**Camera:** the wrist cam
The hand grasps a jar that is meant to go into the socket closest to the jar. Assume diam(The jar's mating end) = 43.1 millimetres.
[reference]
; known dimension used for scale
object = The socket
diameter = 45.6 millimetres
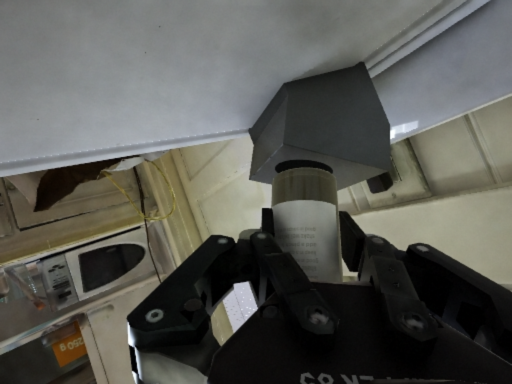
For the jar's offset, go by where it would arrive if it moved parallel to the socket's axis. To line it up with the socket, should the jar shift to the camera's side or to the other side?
the other side
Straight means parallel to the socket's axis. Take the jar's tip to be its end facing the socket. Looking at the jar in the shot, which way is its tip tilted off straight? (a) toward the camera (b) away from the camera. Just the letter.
b
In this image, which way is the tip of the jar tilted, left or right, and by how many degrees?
Left, 5 degrees
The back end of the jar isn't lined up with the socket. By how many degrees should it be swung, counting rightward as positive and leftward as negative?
-5°
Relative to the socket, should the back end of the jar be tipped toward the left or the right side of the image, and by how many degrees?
Toward the left side, 5 degrees
